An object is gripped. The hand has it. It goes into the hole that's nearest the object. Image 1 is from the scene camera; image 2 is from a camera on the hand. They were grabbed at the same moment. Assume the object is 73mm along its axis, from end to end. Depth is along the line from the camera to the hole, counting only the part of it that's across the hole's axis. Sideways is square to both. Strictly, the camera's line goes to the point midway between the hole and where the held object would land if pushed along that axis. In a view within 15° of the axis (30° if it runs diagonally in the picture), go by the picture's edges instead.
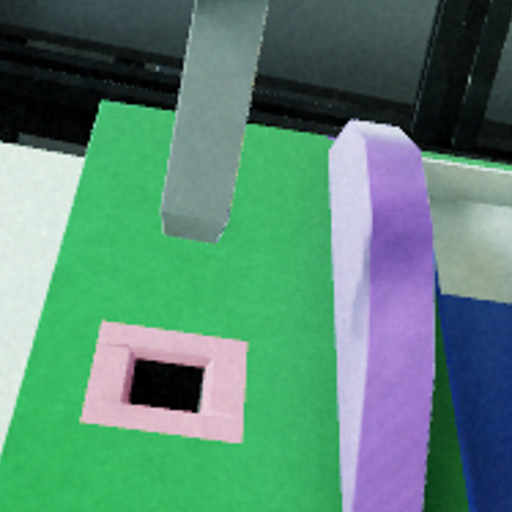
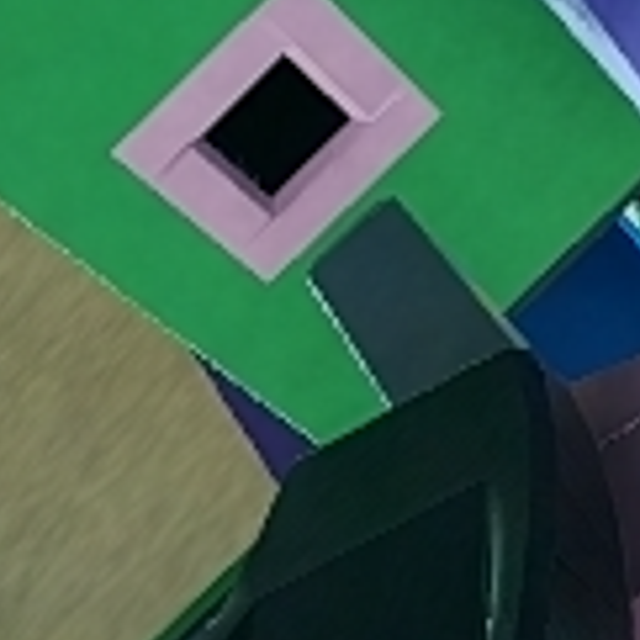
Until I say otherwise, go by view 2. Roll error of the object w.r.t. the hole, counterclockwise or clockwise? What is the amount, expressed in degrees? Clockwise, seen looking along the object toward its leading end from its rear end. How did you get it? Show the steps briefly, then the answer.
Across its leading end, its midline runs from (338, 291) to (411, 222)
Matched to the hole, that would run from (339, 292) to (410, 222)
So it's rolled about 1° clockwise
Final answer: 1° clockwise

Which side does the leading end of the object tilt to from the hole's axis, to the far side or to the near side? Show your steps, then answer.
Leading end at (374, 257)
20 mm back along its center line: (444, 352)
If it were straight, that would be at (480, 388)
The difference has a component of 44.8 px to the near side
At about 9.15 px/mm, that's 44.8 / 9.15 = 4.9 mm
Its rear end leans asin(4.9 / 20) = 14° that way, so its leading end points to the far side
Final answer: Far side

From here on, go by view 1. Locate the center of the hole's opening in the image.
(168, 379)

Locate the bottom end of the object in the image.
(191, 232)

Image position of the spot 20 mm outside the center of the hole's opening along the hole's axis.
(186, 275)

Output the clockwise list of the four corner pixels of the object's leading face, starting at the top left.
(165, 218), (220, 227), (218, 246), (160, 236)

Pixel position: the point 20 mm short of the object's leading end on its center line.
(214, 102)

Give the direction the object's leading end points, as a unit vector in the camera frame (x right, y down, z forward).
[-0.19, 0.95, 0.24]

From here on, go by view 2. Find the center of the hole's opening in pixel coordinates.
(282, 133)

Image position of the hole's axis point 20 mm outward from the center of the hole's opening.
(369, 239)

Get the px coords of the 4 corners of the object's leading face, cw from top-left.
(305, 259), (379, 190), (441, 254), (369, 322)

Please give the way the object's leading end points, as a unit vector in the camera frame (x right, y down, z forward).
[-0.30, -0.38, 0.88]

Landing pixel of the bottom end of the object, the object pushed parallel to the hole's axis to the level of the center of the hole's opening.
(261, 117)

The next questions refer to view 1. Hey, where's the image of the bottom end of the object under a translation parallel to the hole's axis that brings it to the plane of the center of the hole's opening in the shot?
(168, 366)
